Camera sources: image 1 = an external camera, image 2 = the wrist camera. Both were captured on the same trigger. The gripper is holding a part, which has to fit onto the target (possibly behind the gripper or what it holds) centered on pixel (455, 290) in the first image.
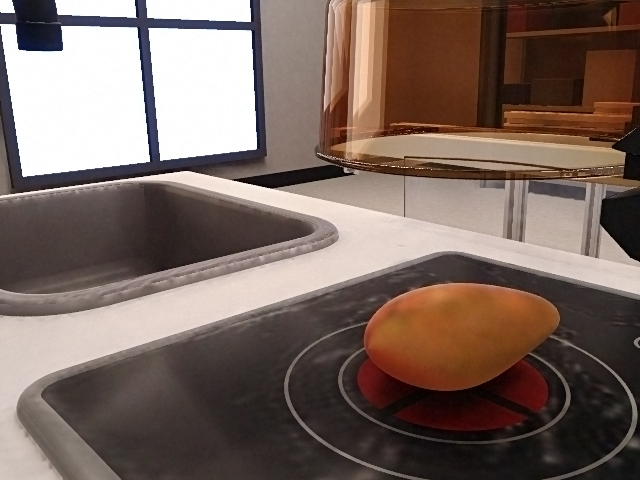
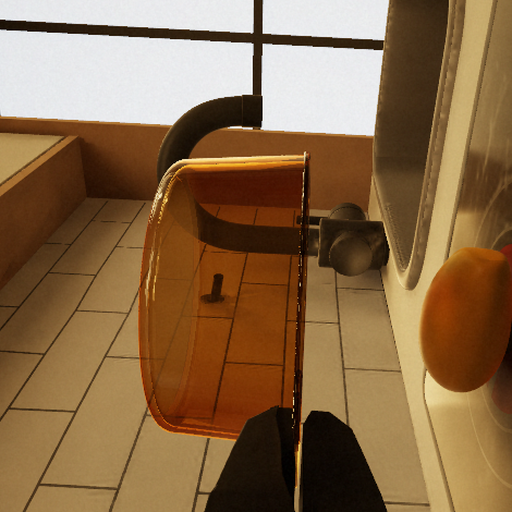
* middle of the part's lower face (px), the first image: (483, 150)
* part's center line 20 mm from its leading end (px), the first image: (487, 67)
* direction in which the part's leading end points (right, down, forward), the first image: [0.03, 0.96, 0.27]
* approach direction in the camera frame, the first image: [0.02, 0.96, 0.26]
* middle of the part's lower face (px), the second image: (303, 299)
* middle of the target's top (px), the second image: (421, 325)
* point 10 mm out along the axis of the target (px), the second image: (388, 323)
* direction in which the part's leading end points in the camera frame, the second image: [1.00, 0.04, 0.00]
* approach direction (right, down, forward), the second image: [1.00, 0.05, 0.00]
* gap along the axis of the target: 35.9 mm
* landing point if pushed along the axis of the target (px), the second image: (426, 306)
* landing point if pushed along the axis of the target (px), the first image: (476, 285)
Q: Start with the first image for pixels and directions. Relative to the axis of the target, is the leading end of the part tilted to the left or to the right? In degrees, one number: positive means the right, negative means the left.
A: 0
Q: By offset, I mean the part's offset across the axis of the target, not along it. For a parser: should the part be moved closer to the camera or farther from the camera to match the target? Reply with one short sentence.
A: It should be moved closer to the camera.
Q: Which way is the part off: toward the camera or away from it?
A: Away from the camera, 5.4 mm.
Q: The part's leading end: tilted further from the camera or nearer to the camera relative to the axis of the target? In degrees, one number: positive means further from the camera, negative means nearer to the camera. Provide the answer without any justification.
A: 1
